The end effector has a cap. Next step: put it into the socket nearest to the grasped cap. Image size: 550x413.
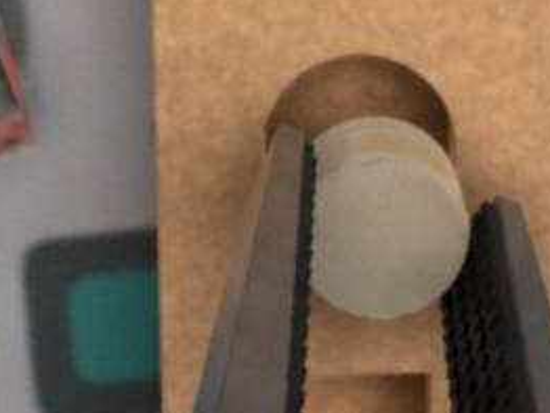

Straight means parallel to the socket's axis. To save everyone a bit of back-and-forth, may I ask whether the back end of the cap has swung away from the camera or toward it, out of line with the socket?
Away
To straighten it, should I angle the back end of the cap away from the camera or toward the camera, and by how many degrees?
Toward the camera, 8 degrees
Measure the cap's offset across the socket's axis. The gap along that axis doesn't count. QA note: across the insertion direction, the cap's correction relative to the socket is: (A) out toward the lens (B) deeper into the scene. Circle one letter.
A
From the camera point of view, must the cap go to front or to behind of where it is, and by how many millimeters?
To front, 7.5 mm
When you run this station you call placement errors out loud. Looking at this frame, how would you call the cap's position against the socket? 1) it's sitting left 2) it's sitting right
2
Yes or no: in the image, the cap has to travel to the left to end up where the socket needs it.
Yes
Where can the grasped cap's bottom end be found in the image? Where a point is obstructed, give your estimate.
(373, 196)
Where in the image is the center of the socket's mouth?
(359, 150)
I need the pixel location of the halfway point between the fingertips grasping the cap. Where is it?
(378, 222)
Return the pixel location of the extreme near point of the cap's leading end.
(359, 116)
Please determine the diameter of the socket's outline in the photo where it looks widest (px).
195
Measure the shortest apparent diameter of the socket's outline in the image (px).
191
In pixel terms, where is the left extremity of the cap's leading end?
(288, 210)
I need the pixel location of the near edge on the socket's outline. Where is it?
(343, 55)
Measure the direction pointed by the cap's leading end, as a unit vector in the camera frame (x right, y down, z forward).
[-0.03, -0.17, 0.99]
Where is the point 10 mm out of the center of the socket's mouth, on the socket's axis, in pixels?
(361, 165)
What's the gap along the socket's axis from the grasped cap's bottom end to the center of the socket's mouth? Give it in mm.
Unclear from nearly end-on: probably 0 to 15 mm. A side view would help.
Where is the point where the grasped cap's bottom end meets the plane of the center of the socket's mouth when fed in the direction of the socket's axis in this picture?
(371, 190)
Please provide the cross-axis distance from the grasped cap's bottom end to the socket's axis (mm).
7.5
